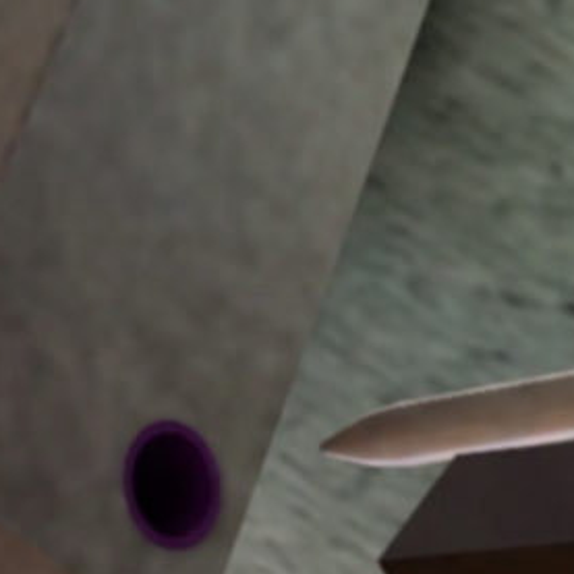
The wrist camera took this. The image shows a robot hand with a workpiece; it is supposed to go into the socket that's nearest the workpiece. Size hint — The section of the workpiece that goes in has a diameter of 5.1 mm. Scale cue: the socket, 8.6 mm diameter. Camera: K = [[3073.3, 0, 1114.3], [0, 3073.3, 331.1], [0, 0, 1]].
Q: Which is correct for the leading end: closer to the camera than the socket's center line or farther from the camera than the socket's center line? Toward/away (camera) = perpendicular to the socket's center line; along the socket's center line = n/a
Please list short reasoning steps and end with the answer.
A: Leading end at [323, 448], socket at [172, 485]
Gap along the axis ≈ 11.9 mm
Pushed straight in, it lands at [214, 465]
Its miss has a component of 44.5 px farther from the camera
Scale that way ≈ 9.09 px/mm
Offset = 44.5 / 9.09 = 4.9 mm
So: Farther
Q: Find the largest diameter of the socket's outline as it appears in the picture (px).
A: 108
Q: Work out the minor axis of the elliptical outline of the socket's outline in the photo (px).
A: 79
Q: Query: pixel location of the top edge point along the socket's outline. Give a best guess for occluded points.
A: [164, 431]
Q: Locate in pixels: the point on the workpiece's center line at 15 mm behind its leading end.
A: [471, 423]
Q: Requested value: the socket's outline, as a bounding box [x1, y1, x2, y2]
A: [132, 431, 212, 538]
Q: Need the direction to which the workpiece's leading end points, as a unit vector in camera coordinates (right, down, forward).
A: [-0.88, 0.15, 0.45]
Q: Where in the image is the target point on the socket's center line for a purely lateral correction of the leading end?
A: [282, 467]
